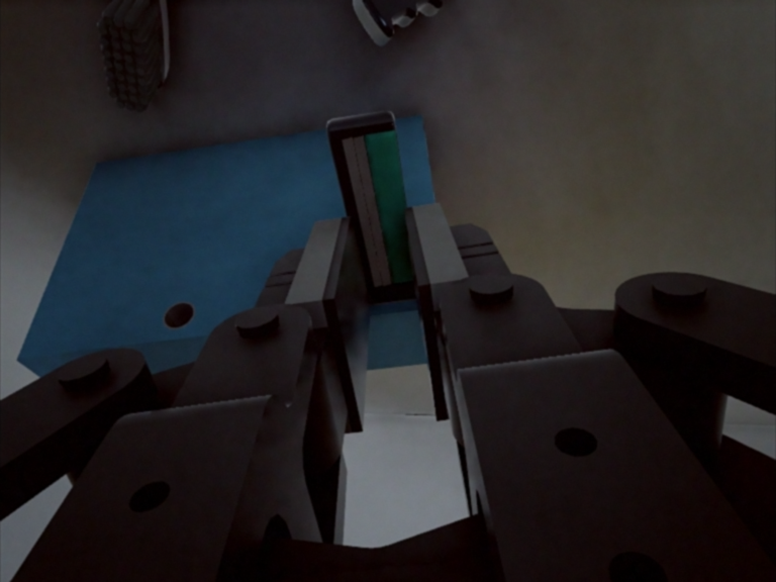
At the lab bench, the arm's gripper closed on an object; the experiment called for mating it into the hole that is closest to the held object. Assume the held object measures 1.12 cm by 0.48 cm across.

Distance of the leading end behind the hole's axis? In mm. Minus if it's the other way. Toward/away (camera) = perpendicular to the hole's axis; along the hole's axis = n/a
0.3
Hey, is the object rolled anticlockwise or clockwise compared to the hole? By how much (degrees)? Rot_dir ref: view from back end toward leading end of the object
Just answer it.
Anticlockwise, 1°
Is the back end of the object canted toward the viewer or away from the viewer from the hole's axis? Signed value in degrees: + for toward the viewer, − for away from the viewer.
-8
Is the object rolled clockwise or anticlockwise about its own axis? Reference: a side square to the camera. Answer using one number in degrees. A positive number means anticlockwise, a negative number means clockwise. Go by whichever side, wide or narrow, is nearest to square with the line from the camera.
-4
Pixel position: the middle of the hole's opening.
x=391, y=289
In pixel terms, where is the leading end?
x=391, y=285
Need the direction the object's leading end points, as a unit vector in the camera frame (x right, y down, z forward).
[0.14, 0.69, 0.71]
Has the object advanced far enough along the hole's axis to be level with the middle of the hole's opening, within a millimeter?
Yes
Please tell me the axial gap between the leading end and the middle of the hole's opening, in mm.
1.0 mm
